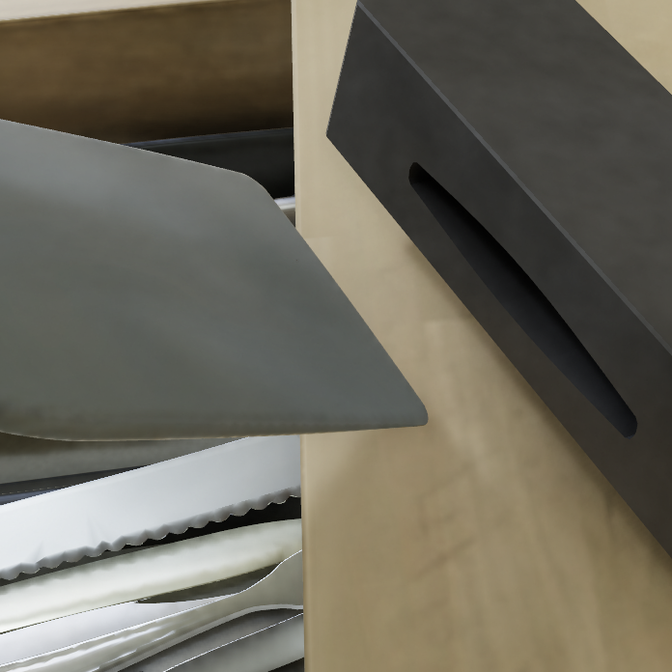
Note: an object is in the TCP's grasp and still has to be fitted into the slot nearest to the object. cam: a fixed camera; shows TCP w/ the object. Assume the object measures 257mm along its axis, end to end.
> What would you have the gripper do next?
Swing the object's tail end 14 deg toward the bottom of the picture and 18 deg away from the viewer, pivoting on its leading end. Shift the object 7 mm toward the bottom of the picture and 4 mm toward the viewer. Then push it straight in.
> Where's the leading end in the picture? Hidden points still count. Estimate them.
[341, 292]
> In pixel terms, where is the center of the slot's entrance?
[515, 291]
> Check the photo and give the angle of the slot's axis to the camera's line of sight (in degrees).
54
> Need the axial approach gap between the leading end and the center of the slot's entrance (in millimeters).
27
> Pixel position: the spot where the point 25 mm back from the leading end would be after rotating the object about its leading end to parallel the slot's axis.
[187, 336]
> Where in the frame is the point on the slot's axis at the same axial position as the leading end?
[370, 336]
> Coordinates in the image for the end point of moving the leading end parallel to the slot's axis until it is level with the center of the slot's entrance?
[486, 251]
